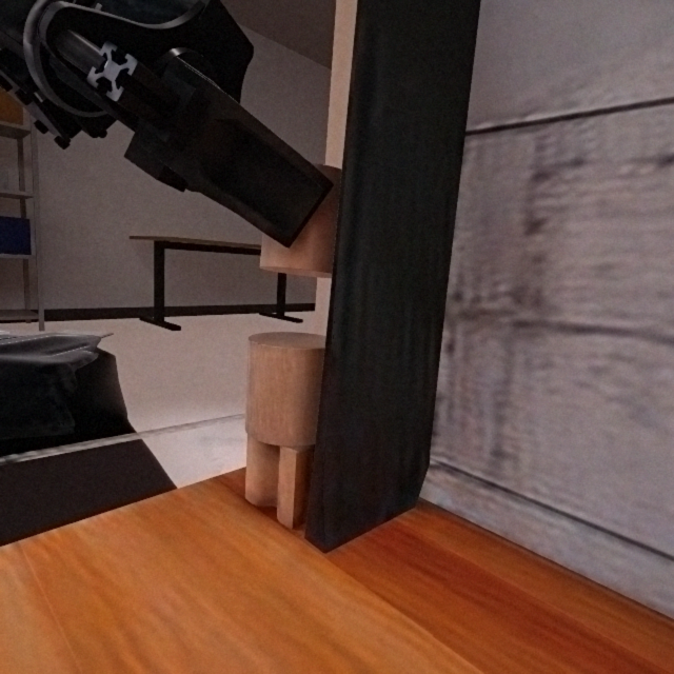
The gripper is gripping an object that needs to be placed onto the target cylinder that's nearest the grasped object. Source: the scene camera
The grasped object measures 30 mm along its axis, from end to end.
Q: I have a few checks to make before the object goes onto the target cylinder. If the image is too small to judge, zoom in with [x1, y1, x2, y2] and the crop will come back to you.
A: [190, 190, 410, 410]
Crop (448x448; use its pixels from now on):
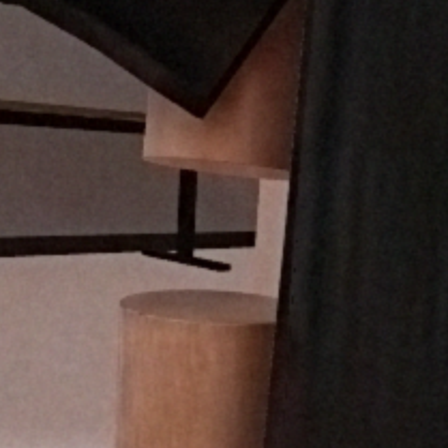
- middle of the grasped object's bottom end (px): [235, 170]
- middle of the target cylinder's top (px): [214, 304]
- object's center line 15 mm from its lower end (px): [245, 73]

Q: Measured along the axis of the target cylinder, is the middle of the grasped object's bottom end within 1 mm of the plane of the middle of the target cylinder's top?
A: no
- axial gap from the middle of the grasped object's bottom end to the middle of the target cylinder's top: 21 mm
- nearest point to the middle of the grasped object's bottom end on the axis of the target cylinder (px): [221, 170]
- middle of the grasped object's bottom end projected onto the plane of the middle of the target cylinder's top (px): [227, 301]

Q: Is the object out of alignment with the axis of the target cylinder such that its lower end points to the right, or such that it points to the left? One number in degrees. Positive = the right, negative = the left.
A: -3

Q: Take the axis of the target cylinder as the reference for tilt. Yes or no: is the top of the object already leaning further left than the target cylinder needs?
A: no

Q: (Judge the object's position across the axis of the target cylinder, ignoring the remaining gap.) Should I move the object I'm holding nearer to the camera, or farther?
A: I should move it nearer.

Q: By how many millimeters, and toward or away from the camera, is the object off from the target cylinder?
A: 4 mm away from the camera.

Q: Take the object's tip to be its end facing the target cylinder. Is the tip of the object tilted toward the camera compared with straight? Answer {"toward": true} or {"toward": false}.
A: {"toward": true}

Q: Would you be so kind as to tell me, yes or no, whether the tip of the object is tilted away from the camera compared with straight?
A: No
